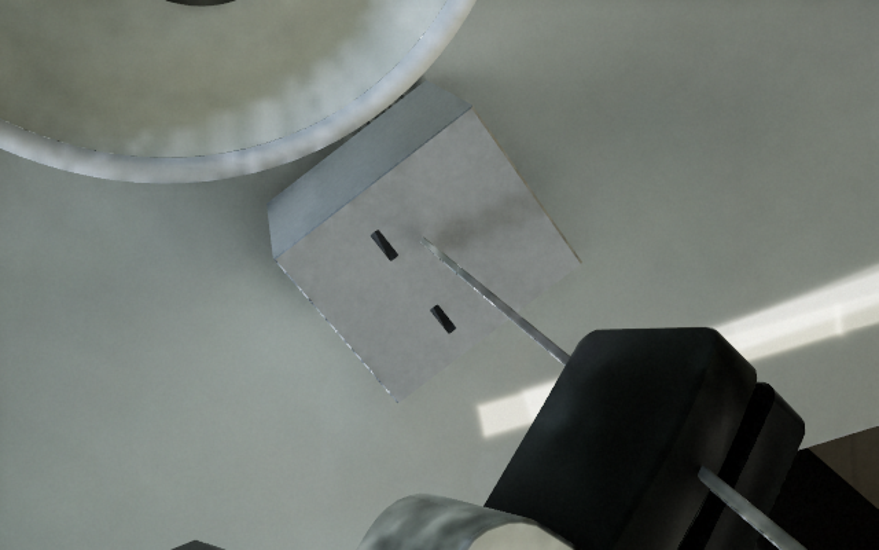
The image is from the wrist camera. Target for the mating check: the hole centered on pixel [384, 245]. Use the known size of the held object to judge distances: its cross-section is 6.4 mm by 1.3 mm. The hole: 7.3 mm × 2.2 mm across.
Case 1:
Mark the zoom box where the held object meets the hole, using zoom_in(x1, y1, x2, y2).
zoom_in(350, 130, 540, 320)
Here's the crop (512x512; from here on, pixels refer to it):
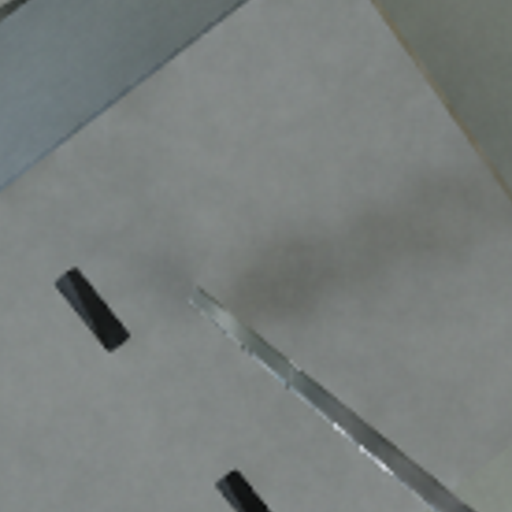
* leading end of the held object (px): (213, 311)
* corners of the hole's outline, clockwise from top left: (52, 282), (75, 265), (132, 336), (109, 353)
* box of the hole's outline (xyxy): [52, 265, 132, 353]
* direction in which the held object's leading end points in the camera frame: [-0.27, -0.24, 0.93]
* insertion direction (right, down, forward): [-0.20, -0.30, 0.93]
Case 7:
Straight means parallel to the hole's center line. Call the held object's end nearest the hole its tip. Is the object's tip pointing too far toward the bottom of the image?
Yes
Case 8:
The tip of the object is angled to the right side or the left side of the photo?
It is angled to the left side.
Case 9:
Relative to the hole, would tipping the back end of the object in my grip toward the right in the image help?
No
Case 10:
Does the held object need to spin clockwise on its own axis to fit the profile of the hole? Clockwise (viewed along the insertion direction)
yes
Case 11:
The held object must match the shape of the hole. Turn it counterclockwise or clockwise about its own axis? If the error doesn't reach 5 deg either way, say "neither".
clockwise
